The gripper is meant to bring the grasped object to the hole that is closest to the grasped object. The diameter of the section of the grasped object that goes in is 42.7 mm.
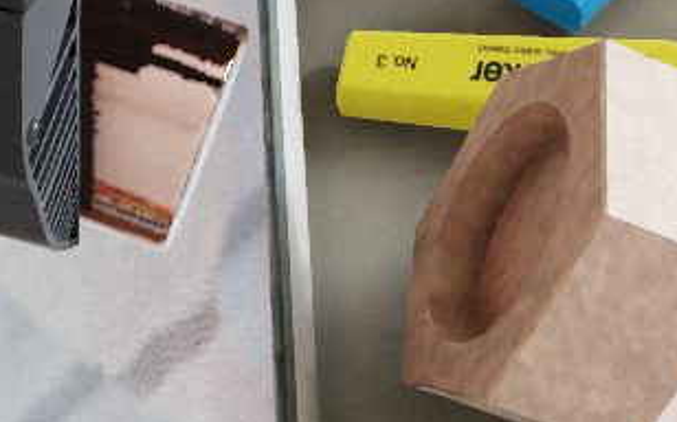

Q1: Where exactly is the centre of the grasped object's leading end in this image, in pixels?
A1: (208, 142)
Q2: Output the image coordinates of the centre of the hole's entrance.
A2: (493, 222)
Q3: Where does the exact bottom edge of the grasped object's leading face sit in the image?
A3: (166, 253)
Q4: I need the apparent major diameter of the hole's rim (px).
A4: 259 px
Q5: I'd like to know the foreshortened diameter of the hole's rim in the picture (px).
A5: 105 px
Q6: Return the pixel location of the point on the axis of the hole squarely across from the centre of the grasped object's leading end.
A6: (224, 118)
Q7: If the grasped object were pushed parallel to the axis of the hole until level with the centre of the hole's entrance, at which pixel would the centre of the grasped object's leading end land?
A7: (469, 241)
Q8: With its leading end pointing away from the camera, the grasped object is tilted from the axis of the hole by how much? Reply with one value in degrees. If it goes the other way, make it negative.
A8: -12
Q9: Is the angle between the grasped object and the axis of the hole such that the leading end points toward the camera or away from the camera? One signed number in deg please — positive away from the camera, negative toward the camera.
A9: -12
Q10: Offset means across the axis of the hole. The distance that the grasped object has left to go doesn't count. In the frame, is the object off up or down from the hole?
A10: down
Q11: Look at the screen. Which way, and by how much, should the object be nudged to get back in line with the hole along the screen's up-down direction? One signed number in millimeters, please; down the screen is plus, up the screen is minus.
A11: -4.8 mm
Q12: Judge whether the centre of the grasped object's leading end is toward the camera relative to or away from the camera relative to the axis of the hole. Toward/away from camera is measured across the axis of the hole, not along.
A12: Away
